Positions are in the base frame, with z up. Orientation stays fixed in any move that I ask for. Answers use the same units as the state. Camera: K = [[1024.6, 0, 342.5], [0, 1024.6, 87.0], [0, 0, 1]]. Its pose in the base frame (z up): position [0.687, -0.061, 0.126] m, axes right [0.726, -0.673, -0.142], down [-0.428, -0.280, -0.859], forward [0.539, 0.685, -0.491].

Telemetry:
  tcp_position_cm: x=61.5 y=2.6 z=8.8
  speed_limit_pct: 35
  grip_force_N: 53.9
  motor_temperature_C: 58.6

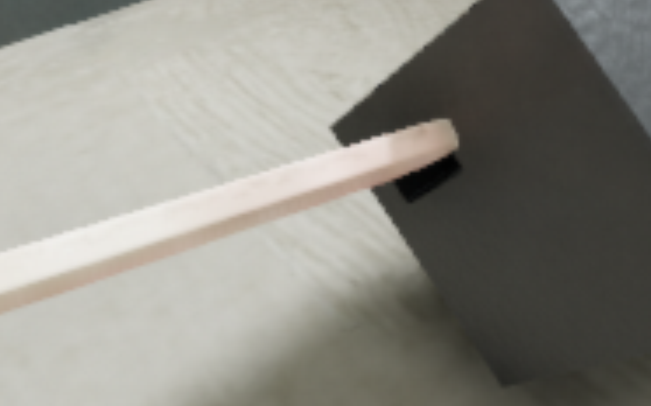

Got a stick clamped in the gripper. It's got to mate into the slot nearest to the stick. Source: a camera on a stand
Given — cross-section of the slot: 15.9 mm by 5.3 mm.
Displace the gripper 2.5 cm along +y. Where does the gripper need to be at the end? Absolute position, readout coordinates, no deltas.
x=61.5 y=5.1 z=8.8
